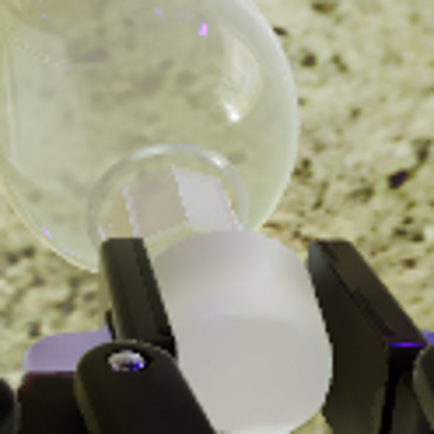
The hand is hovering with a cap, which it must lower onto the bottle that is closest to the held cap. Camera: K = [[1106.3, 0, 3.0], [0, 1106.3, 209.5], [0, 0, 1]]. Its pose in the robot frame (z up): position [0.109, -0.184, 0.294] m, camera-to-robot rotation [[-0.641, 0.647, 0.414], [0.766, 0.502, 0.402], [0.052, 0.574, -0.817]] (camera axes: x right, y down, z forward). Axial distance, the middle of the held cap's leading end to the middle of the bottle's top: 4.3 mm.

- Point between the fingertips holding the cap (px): [220, 293]

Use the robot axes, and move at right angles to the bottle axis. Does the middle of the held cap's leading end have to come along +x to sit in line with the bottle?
Yes
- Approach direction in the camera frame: [-0.05, -0.57, 0.82]
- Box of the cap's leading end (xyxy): [131, 228, 311, 366]

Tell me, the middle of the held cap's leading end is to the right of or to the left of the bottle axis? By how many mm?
Right, 4.2 mm

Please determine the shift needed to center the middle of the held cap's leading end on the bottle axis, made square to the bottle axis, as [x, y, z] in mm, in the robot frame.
[2.2, -4.4, 0.0]
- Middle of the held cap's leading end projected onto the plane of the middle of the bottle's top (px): [215, 283]
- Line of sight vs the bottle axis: 40°

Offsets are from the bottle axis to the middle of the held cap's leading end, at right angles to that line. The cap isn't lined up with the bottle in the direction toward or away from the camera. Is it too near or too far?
Too far

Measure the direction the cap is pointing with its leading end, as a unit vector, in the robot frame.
[-0.05, 0.05, -1.00]
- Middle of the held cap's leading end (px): [221, 300]
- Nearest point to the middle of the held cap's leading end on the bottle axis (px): [191, 296]

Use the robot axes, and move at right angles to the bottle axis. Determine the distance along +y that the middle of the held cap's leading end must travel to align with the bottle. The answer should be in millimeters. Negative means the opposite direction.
-4.4
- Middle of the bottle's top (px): [186, 279]
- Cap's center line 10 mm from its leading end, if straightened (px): [235, 343]
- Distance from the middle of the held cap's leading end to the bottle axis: 4.9 mm
